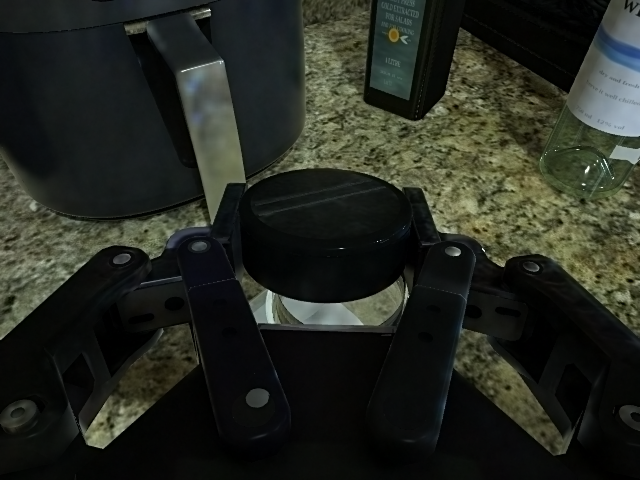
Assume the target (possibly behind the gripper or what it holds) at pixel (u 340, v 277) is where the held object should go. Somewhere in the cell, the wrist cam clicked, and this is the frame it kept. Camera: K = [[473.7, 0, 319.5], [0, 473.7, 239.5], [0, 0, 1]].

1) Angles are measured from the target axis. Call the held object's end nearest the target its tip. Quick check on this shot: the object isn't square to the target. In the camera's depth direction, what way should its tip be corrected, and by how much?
Away from the camera, 17°

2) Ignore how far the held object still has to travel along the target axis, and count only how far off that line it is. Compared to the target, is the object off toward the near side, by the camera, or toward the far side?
Toward the far side, 1 mm.

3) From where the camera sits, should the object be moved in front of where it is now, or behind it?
in front

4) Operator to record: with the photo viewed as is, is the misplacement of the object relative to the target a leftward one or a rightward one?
Leftward

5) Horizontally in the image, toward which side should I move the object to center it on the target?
The right.

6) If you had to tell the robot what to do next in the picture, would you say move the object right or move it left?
I'd say move it right.
